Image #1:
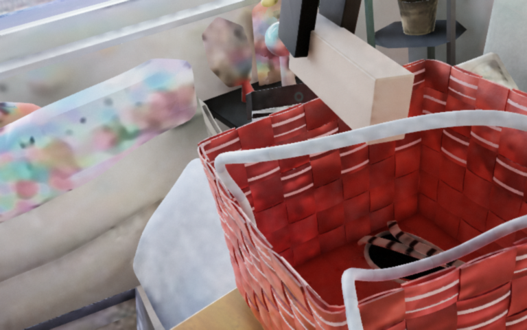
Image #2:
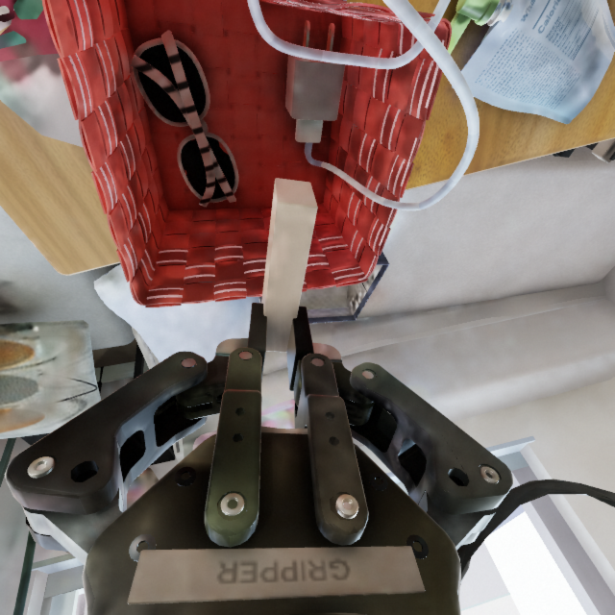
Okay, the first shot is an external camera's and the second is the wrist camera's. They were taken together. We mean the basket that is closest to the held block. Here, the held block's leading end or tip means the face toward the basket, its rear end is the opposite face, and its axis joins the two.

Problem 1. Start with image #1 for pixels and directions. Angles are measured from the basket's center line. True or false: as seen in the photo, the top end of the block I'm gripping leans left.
False
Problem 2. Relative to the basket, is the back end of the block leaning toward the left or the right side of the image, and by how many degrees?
Toward the right side, 10 degrees
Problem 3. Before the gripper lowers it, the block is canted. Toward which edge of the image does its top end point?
Right
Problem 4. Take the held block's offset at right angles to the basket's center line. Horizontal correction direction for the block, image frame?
right
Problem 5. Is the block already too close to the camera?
No
